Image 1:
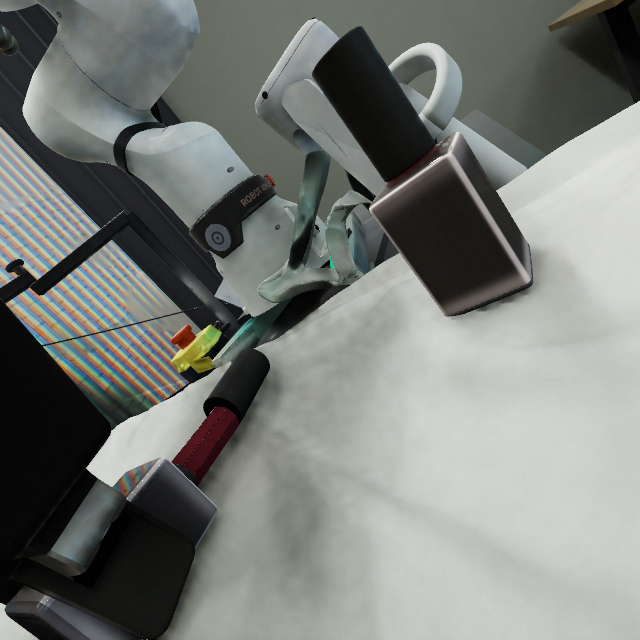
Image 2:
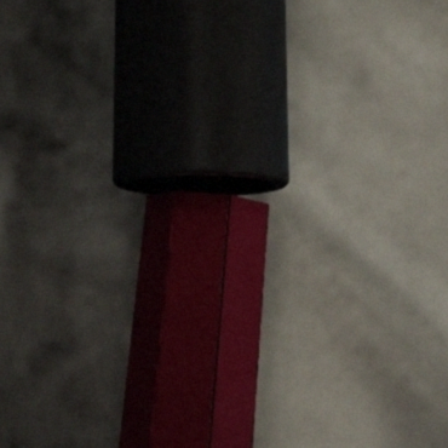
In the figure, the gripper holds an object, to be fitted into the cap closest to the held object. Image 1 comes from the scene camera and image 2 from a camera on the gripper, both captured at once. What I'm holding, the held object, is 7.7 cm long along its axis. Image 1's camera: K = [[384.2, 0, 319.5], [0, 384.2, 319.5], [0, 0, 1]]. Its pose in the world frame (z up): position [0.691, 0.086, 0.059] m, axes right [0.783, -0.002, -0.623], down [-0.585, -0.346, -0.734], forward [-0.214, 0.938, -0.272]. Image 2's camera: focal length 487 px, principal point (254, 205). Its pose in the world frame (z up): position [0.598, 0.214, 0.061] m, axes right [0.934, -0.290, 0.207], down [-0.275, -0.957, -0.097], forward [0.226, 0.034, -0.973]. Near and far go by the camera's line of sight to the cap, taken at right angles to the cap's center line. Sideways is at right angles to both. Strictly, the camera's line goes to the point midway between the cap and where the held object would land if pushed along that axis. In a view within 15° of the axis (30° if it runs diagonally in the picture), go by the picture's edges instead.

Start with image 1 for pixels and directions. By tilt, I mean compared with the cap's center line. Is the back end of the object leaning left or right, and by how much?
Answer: Left, 5°
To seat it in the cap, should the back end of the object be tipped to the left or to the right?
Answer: right
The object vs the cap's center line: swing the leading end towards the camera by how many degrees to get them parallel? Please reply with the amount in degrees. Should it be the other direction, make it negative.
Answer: -4
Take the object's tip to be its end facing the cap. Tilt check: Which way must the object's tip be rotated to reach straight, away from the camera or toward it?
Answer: The tip must be rotated 4° away from the camera.
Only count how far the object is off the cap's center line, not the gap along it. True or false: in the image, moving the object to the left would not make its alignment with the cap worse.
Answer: True
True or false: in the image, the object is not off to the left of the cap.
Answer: True
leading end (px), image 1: (225, 418)
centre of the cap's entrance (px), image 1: (222, 413)
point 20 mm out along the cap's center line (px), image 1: (197, 452)
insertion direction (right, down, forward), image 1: [0.22, -0.50, 0.84]
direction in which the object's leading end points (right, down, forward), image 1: [0.33, -0.50, 0.80]
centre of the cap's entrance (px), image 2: (202, 186)
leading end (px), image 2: (210, 204)
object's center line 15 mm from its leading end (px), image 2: (196, 357)
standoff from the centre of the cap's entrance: 1.5 mm
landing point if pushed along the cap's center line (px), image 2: (210, 189)
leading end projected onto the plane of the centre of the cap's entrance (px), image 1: (226, 415)
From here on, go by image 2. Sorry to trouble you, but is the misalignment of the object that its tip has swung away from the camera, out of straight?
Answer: Yes
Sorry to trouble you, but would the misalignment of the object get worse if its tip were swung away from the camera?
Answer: Yes
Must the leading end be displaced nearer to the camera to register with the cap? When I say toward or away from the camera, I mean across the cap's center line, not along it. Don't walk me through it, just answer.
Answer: yes
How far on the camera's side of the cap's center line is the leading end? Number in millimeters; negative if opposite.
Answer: -2.0
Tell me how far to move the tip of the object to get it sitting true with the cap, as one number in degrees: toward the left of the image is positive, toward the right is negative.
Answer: 5°
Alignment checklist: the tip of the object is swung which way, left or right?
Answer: right
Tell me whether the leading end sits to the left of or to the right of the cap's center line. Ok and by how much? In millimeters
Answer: right, 0.8 mm
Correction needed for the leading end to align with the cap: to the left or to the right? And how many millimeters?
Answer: left, 0.8 mm
